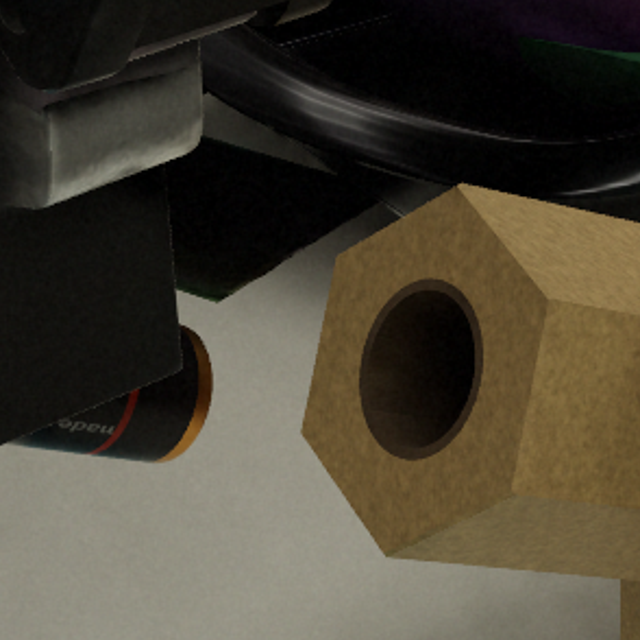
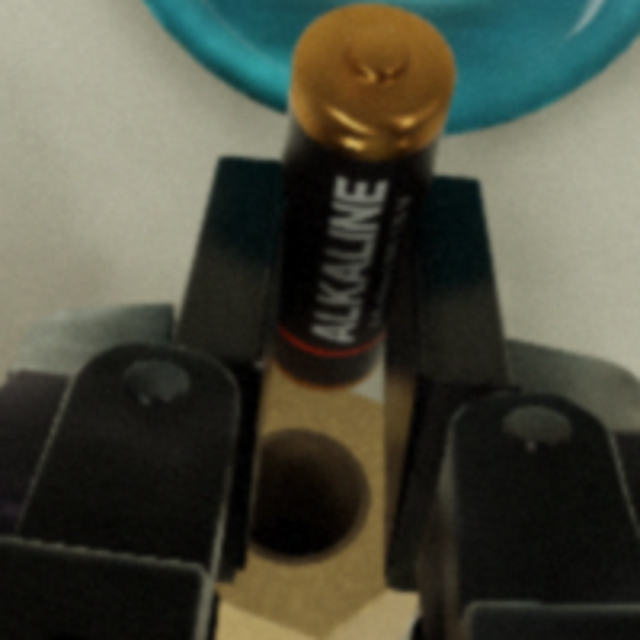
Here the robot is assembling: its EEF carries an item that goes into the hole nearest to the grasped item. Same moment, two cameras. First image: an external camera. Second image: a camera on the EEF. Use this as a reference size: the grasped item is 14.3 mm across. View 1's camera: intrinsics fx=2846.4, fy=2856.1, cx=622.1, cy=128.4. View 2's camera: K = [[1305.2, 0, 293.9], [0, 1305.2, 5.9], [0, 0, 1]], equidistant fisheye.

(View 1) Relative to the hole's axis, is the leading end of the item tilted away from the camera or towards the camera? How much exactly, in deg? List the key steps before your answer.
Leading end at [173, 394]
10 mm back along its center line: [92, 382]
If it were straight, that would be at [93, 383]
The difference has a component of 0.2 px away from the camera
At about 6.02 px/mm, that's 0.2 / 6.02 = 0.0 mm
Its rear end leans asin(0.0 / 10) = 0° that way
=> 0°
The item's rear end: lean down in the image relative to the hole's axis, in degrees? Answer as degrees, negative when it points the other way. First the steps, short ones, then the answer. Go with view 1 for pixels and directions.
Leading end at [173, 394]
10 mm back along its center line: [92, 382]
If it were straight, that would be at [93, 383]
The difference has a component of 1.0 px up in the image
At about 10.24 px/mm, that's 1.0 / 10.24 = 0.1 mm
Its rear end leans asin(0.1 / 10) = 1° that way, so its leading end points down in the image
=> -1
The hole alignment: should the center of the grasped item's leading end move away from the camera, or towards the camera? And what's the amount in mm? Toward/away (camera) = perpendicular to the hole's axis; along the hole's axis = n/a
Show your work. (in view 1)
View 1: leading end at [173, 394], hole at [420, 368]
View 2: leading end at [325, 340], hole at [295, 495]
Let g be the gap along the axis, d the offset away from view 1's camera, and s the offset downward in view 1
s ≈ 6.4 mm
In view 1 it looks 24.2 mm out along the axis: 0.74 g + 0.67 d - 0.01 s = 24.2
In view 2 it looks 0.5 mm across the axis (right is positive): 0.94 d - 0.34 s = 0.5
Solving: g = 30.2 mm, d = 2.8 mm
=> towards, 2.8 mm
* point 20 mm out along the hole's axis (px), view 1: [277, 346]
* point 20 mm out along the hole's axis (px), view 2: [306, 431]
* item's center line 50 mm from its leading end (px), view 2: [377, 49]
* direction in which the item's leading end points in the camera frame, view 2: [-0.07, 0.69, 0.72]
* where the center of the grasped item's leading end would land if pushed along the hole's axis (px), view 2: [307, 449]
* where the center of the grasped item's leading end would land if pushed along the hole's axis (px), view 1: [393, 424]
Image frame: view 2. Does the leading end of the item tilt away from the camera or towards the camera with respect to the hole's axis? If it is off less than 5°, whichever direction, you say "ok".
ok
